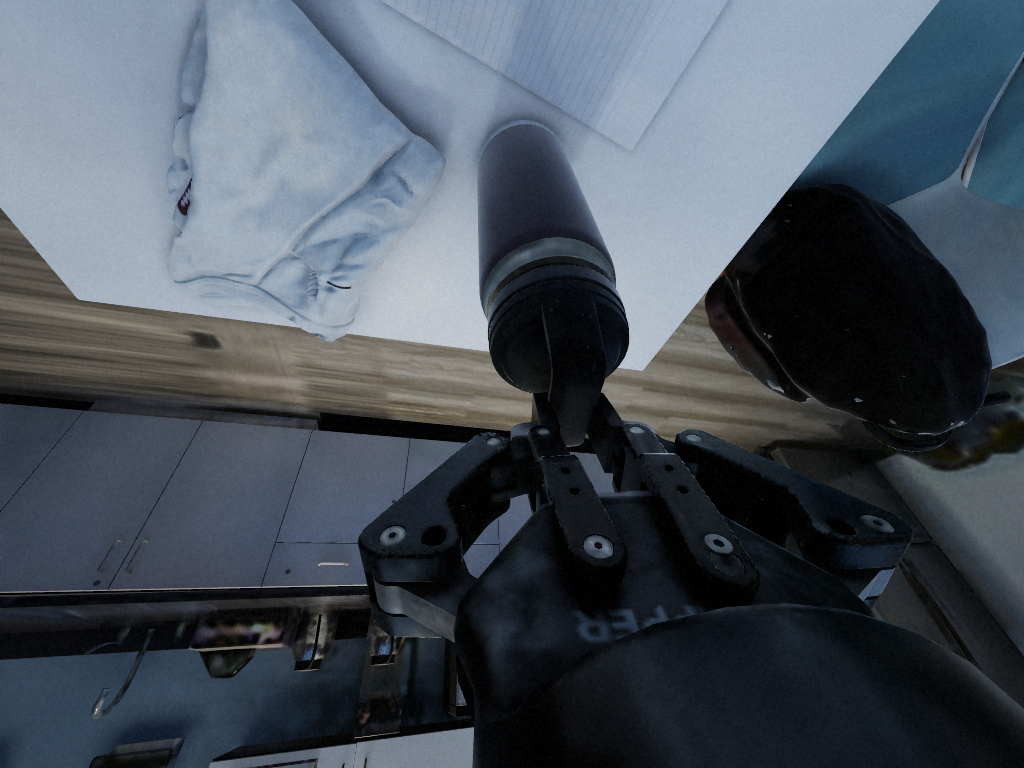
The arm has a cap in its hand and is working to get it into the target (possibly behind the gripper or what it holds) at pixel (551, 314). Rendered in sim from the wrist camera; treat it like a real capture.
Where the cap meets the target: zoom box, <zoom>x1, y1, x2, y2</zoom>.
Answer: <zoom>410, 180, 690, 460</zoom>
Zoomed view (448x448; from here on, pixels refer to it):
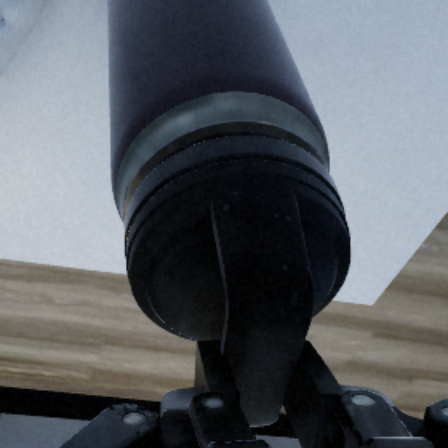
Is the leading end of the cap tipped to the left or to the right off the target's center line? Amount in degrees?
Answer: 2° right
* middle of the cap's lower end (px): (228, 215)
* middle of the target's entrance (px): (226, 214)
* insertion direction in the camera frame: [-0.07, -0.78, 0.62]
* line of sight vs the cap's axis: 41°
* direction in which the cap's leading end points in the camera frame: [-0.04, -0.78, 0.63]
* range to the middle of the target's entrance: 21.8 cm
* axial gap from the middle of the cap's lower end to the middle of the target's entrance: 1.6 mm
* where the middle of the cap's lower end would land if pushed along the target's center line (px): (228, 212)
